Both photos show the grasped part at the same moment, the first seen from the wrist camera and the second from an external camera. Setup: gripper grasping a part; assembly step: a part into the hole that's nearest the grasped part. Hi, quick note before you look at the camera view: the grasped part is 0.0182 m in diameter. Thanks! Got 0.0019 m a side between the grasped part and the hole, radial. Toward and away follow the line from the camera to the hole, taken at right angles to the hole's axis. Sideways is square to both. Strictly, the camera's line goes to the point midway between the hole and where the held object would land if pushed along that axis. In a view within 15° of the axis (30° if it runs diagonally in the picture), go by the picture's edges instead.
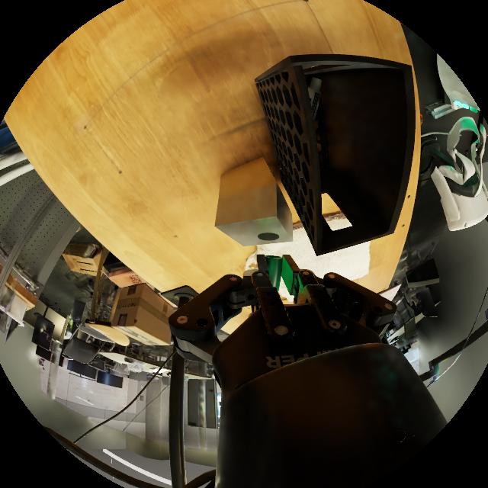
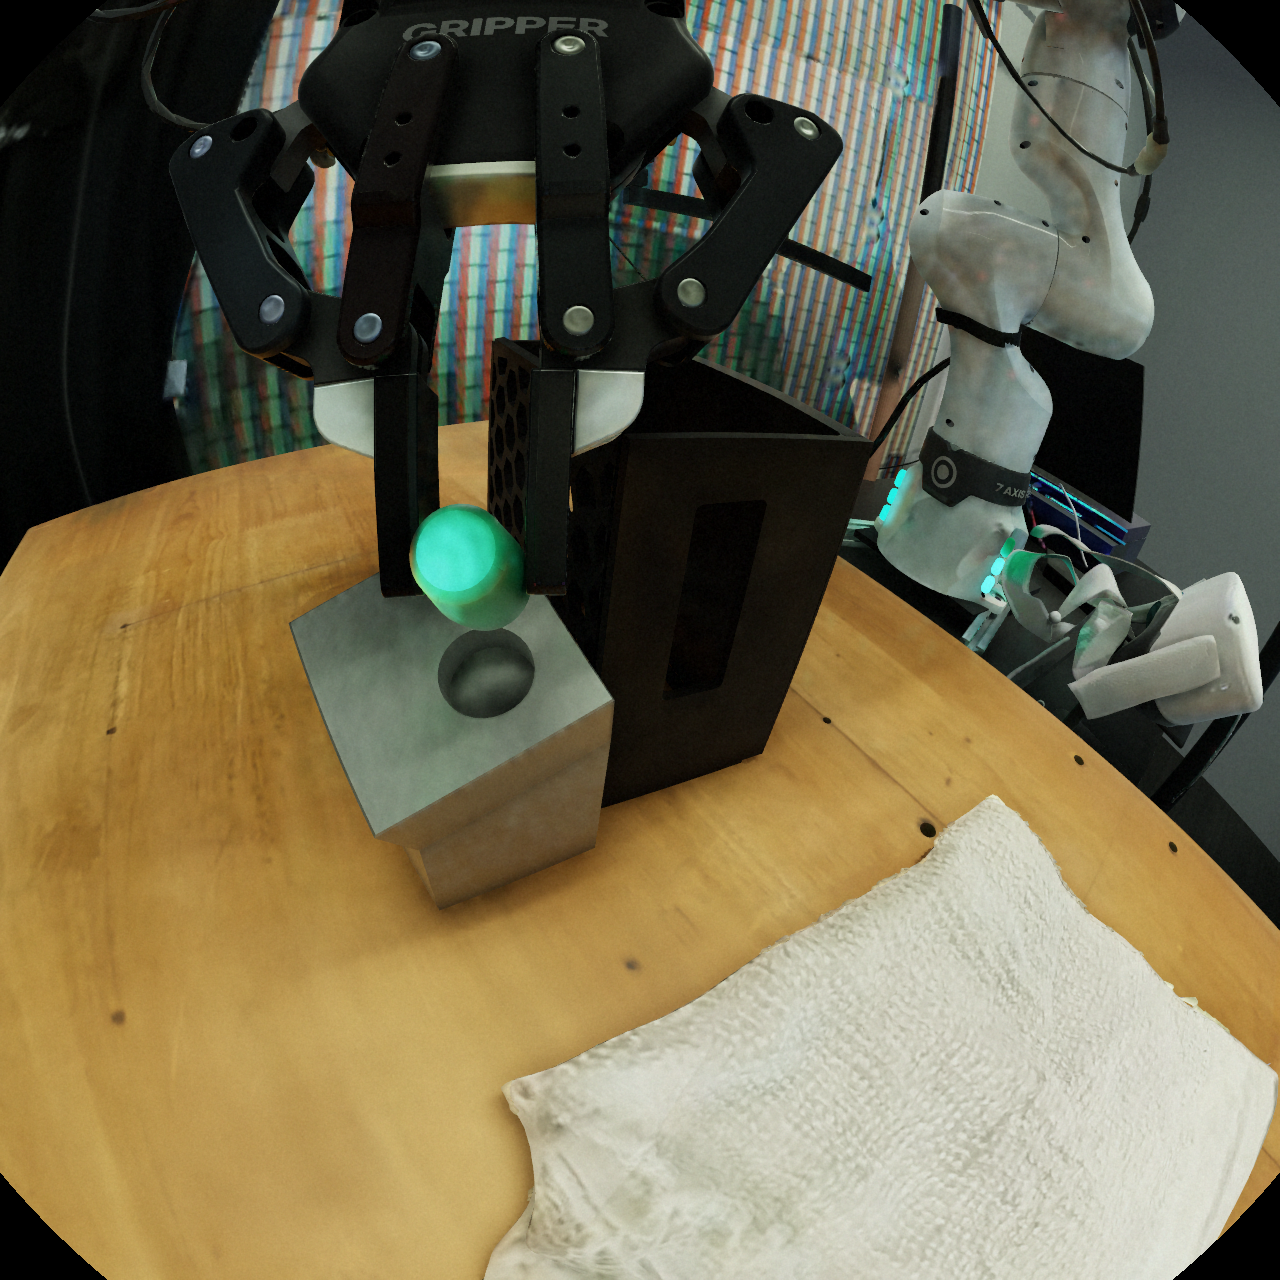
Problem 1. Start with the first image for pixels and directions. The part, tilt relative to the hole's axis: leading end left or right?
Right
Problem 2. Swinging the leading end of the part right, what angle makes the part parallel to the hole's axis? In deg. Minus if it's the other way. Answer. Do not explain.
-3.5
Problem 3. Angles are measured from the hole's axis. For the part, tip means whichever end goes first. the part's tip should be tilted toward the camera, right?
no
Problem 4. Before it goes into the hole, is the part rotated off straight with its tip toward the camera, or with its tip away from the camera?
It's rotated with its tip toward the camera.
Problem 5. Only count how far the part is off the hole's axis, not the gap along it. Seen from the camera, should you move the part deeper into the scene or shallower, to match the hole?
Deeper
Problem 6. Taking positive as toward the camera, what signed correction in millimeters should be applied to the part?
-7.9 mm
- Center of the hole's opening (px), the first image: x=268, y=236
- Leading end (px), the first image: x=273, y=256
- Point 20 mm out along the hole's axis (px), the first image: x=268, y=256
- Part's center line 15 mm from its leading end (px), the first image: x=271, y=272
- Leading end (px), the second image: x=485, y=584
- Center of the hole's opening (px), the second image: x=485, y=671
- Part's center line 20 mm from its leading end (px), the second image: x=465, y=569
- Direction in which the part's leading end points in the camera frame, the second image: [-0.10, 0.02, 0.99]
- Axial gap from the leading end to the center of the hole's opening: 22.7 mm
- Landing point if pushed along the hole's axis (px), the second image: x=502, y=635
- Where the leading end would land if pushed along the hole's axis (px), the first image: x=273, y=233
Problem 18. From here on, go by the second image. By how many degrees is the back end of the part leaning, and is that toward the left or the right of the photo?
8.1°, toward the left.
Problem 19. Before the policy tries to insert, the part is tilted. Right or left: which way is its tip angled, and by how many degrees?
Right, 8.1 degrees
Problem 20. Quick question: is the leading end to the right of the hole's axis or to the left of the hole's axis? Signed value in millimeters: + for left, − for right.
-6.5
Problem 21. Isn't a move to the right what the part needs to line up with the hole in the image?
No
